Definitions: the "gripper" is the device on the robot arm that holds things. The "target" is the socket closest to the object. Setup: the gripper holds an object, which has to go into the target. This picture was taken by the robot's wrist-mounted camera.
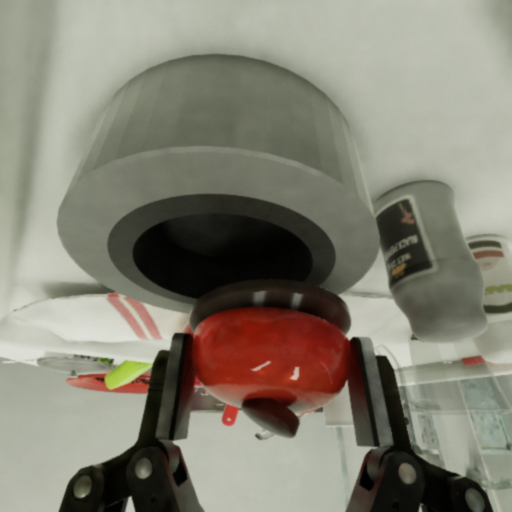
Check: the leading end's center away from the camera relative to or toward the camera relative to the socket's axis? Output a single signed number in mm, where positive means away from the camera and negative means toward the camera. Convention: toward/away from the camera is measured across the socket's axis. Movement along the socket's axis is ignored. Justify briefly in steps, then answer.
Leading end at [269, 320], socket at [224, 269]
Gap along the axis ≈ 15.8 mm
Pushed straight in, it lands at [268, 289]
Its miss has a component of 19.6 px away from the camera
Scale that way ≈ 0.97 px/mm
Offset = 19.6 / 0.97 = 20.2 mm
Final answer: 20.2
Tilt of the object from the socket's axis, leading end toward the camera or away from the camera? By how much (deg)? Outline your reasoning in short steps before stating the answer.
If it were straight, the object would be seen about 71° from end-on
It's seen about 65° from end-on
Its tail end leans 71 - 65 = 6° toward the camera, so its leading end points away from the camera
Final answer: away, 6 degrees
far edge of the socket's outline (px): [228, 302]
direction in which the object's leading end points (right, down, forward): [0.02, -0.80, 0.60]
